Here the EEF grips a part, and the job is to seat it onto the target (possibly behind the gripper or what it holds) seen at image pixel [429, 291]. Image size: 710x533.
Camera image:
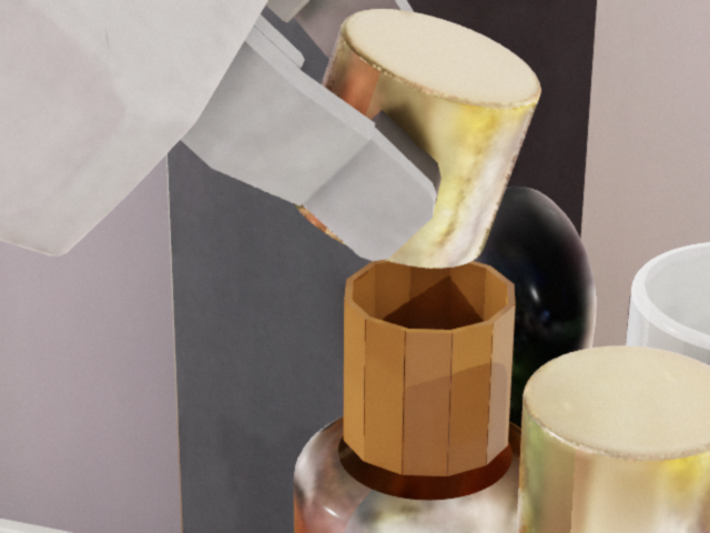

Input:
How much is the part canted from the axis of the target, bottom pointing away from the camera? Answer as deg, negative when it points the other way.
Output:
1

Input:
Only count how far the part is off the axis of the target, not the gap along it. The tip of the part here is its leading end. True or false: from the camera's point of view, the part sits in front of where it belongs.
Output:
False

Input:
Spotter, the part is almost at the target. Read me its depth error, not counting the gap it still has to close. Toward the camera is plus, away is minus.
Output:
-1 mm

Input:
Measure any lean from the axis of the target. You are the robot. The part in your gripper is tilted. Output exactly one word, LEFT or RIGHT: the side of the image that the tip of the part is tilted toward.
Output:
LEFT

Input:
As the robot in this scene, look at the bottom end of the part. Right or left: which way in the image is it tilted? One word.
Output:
left

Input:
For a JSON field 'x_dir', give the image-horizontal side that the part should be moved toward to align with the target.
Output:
right

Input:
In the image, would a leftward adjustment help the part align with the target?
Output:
No

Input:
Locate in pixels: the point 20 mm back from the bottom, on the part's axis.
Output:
(418, 122)

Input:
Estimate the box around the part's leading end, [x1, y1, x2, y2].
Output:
[287, 161, 484, 269]

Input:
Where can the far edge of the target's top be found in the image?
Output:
(429, 253)

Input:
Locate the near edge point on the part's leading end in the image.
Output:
(383, 260)

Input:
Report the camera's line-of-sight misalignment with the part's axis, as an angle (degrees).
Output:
65

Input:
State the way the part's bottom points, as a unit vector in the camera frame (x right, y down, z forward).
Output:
[-0.29, 0.84, 0.45]

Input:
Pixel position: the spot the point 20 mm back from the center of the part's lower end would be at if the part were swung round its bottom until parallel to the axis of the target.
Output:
(388, 116)

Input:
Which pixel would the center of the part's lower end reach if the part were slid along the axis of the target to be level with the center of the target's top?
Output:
(385, 288)

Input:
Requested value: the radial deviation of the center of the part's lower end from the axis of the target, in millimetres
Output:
9
